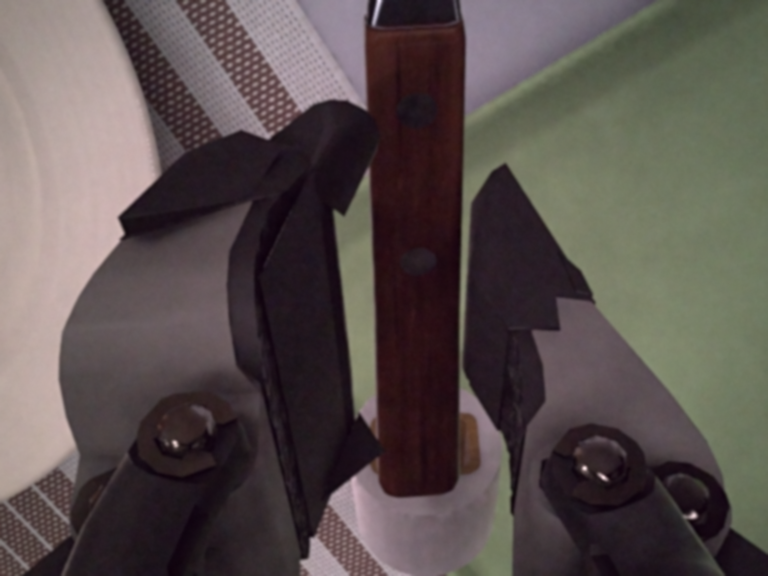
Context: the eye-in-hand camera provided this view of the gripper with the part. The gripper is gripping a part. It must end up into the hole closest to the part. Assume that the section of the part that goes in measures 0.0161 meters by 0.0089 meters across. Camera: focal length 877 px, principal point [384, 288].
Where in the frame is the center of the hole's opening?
[424, 444]
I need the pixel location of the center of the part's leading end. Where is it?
[417, 481]
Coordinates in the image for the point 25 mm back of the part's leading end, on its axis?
[417, 400]
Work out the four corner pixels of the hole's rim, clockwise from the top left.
[380, 420], [466, 418], [470, 468], [380, 471]
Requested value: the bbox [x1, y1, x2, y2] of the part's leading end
[383, 463, 453, 501]
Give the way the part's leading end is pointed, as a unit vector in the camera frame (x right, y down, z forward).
[0.03, 0.74, 0.67]
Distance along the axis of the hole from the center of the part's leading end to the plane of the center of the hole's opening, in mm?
16.5 mm
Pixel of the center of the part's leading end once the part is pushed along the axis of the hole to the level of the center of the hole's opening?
[418, 517]
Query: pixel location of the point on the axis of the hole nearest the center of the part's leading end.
[424, 405]
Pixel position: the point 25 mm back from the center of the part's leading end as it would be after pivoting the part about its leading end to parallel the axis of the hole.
[416, 416]
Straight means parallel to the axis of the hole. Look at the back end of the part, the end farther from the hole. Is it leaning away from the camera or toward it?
Away
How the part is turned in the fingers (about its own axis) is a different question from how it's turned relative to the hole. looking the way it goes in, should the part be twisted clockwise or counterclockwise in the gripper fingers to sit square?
clockwise
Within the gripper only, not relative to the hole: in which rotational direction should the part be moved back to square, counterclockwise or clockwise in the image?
Clockwise
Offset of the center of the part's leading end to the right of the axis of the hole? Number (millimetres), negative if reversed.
-1.6
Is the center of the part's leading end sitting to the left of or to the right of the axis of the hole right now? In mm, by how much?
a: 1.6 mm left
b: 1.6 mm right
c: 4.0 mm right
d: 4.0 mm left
a
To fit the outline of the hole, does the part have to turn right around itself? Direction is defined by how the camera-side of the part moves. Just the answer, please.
no
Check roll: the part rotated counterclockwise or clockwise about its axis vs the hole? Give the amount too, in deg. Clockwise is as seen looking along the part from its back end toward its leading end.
3 deg counterclockwise
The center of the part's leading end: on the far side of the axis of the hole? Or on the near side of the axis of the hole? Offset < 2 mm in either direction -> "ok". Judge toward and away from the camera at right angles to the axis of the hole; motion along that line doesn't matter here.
near side
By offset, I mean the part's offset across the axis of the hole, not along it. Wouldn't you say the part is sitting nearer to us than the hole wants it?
Yes
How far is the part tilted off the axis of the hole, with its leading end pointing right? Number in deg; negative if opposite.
0
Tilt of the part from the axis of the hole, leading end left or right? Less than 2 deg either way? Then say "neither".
neither
